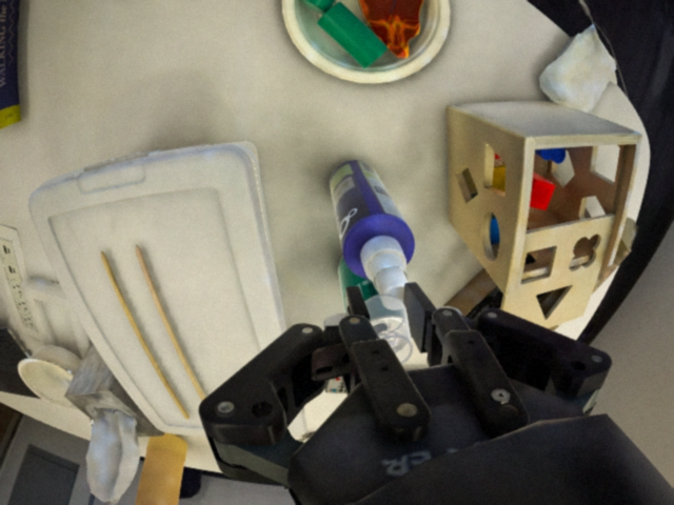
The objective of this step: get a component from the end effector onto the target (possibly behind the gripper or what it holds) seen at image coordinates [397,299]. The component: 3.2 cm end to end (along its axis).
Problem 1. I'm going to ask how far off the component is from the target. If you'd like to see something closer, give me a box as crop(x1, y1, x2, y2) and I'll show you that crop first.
crop(300, 250, 430, 380)
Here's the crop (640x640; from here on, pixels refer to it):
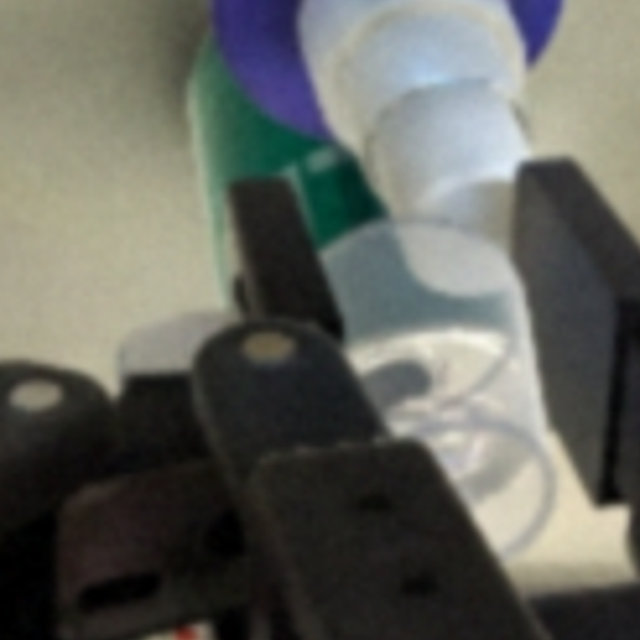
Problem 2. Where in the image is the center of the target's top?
(482, 240)
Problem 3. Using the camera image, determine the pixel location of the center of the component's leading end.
(404, 319)
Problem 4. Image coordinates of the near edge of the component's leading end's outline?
(370, 220)
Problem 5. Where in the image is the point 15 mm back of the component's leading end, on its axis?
(427, 401)
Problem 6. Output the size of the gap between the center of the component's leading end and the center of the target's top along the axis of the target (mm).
10.7
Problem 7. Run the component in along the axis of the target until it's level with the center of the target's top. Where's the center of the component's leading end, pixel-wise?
(386, 254)
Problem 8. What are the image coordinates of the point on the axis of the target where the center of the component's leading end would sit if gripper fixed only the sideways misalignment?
(504, 304)
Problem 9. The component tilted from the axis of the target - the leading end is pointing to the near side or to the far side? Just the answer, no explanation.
far side
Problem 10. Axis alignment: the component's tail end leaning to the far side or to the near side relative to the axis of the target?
near side
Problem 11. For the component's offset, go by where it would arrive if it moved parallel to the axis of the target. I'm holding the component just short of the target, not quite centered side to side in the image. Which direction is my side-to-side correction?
Rightward.
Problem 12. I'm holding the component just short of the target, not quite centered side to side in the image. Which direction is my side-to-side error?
Leftward.
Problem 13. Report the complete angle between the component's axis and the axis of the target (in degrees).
11
